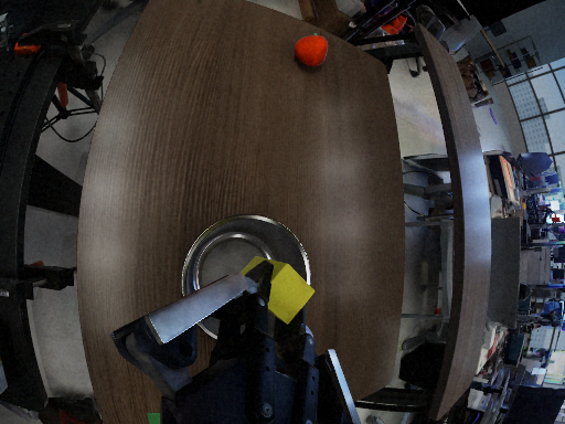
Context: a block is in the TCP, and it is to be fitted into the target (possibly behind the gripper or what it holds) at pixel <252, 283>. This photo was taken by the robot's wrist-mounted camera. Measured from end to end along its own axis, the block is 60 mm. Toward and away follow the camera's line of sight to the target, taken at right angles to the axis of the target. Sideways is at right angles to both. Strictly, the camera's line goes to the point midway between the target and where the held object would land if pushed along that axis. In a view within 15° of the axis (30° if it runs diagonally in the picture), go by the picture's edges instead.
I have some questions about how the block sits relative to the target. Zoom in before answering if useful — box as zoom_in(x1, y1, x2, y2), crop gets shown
zoom_in(90, 120, 370, 400)
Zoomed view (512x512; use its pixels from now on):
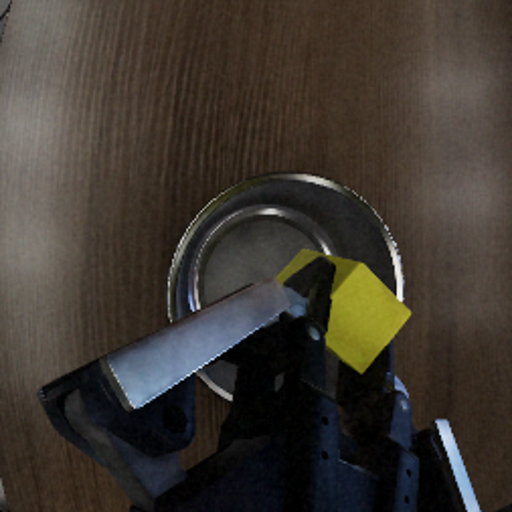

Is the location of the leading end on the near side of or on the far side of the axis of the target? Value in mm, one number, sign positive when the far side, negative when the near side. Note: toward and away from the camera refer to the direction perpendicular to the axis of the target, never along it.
+1
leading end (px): [303, 291]
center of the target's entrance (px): [296, 298]
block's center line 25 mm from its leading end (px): [324, 301]
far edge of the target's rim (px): [390, 338]
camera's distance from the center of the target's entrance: 21.1 cm
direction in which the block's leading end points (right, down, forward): [-0.44, 0.09, 0.89]
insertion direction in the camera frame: [-0.45, 0.10, 0.89]
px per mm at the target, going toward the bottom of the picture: 2.1
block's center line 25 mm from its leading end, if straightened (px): [325, 300]
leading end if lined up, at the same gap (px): [298, 299]
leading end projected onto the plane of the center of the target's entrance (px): [302, 290]
